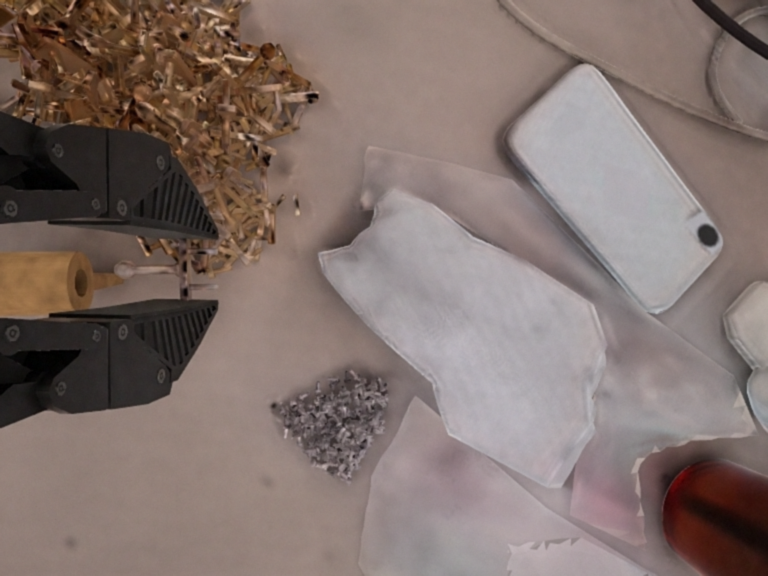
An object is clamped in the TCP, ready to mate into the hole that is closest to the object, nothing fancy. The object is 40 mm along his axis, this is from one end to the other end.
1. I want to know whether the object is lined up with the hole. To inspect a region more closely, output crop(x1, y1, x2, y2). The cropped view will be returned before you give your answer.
crop(50, 190, 200, 340)
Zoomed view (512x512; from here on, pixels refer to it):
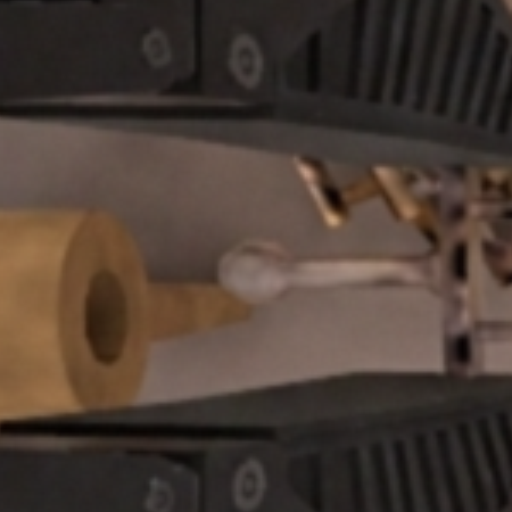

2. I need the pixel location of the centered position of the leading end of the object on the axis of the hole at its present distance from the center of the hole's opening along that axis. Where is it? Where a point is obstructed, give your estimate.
(219, 315)

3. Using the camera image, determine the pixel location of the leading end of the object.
(225, 272)

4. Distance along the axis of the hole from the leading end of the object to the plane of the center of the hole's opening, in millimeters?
12.2 mm

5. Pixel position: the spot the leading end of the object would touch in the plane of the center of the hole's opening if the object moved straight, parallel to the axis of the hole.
(113, 274)

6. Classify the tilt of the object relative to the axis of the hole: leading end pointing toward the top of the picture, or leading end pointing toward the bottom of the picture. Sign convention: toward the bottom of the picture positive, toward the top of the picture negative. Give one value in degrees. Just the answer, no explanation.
0

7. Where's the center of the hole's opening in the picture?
(106, 317)

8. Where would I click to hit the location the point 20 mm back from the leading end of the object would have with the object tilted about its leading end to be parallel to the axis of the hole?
(402, 270)

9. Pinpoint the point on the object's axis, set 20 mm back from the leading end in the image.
(401, 271)

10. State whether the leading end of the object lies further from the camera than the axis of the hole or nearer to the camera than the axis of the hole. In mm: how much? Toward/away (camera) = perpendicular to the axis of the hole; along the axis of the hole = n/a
2.1 mm further

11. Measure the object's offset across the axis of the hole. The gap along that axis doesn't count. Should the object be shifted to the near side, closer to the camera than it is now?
Yes
